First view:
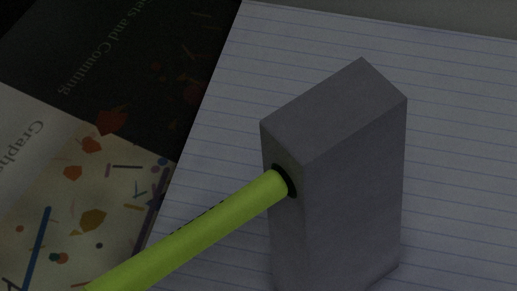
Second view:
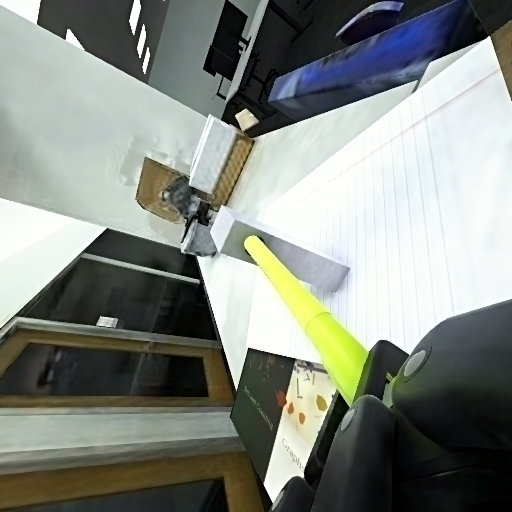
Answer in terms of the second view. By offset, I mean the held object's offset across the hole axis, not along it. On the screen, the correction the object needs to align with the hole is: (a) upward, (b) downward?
(b) downward
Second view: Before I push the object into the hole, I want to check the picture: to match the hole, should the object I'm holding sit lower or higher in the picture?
lower
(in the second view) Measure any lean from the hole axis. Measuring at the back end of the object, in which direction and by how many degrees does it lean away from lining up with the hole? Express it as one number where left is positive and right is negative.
-4°
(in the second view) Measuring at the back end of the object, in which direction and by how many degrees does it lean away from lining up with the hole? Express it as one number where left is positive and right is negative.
-4°
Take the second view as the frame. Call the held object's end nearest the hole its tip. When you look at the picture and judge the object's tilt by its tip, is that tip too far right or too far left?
The tip is too far left.
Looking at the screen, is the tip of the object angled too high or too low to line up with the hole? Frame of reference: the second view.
Too high
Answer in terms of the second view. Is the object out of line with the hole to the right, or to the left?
left
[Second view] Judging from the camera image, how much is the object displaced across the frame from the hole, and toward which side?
4 mm toward the left
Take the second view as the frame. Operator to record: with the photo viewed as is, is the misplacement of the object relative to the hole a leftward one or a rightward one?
Leftward
